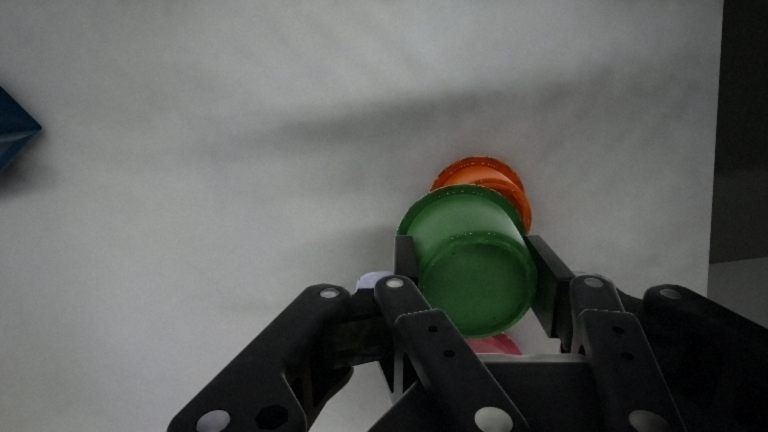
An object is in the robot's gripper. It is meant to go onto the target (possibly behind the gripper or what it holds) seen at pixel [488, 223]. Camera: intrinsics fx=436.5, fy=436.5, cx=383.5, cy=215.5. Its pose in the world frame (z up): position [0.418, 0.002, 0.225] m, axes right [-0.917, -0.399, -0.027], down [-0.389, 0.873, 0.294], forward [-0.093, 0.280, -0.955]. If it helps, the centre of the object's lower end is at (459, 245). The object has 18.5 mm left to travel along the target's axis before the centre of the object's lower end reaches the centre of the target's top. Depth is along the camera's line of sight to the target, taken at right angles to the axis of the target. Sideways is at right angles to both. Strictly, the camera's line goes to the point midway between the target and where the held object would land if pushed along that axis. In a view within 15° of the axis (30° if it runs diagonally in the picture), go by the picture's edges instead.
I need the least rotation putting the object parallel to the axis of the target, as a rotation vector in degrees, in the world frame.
[4, 3, 0]
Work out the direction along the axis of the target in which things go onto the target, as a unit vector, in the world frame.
[0.00, 0.00, -1.00]
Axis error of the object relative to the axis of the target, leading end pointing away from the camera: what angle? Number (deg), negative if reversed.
-4.5
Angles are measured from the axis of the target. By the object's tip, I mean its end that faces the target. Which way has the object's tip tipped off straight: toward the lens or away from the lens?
Toward the lens, by 4.5°.
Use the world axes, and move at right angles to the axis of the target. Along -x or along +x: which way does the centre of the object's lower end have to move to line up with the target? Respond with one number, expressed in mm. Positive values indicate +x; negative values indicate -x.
-13
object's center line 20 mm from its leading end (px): (467, 267)
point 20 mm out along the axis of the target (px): (498, 238)
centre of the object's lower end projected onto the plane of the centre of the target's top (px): (454, 230)
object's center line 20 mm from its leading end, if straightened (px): (467, 264)
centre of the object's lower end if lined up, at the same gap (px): (497, 237)
